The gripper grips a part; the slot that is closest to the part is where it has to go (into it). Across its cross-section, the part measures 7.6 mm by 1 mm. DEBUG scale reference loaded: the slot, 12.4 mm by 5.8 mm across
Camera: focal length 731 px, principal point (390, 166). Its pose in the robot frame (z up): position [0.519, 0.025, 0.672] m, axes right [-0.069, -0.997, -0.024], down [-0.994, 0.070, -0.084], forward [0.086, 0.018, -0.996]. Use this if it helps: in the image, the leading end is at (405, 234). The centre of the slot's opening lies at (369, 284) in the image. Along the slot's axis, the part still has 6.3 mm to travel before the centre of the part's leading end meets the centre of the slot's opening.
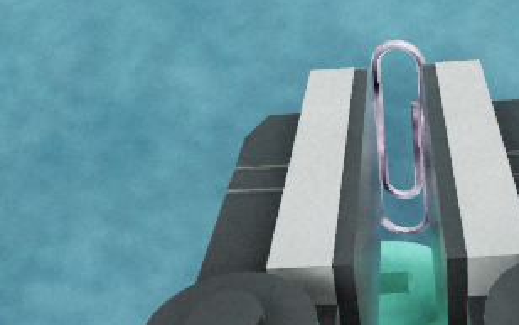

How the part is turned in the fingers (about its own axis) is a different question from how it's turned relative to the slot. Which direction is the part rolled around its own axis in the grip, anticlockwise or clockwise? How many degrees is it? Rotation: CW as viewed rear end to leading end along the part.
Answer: clockwise, 12 degrees

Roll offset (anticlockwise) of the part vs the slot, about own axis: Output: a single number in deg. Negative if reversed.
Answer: -13

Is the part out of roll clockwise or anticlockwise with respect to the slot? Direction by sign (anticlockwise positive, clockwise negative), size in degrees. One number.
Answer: -13

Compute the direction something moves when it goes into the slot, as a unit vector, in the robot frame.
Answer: [-0.90, 0.00, -0.43]

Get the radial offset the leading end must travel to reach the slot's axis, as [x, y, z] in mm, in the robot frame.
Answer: [-0.9, 5.5, 1.8]

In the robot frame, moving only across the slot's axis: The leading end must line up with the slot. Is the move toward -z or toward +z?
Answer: +z

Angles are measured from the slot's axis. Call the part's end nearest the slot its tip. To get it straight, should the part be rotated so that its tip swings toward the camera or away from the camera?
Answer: Toward the camera

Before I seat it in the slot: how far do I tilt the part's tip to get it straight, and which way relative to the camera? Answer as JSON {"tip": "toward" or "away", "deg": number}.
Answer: {"tip": "toward", "deg": 13}

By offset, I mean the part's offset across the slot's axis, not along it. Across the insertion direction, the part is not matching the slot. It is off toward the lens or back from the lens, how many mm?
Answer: Back from the lens, 2 mm.

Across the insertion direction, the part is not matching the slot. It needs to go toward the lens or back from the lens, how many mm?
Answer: Toward the lens, 2 mm.
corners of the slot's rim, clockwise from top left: (326, 276), (413, 271), (414, 291), (322, 297)
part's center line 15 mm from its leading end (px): (399, 142)
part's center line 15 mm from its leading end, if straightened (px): (397, 130)
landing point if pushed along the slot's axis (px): (408, 274)
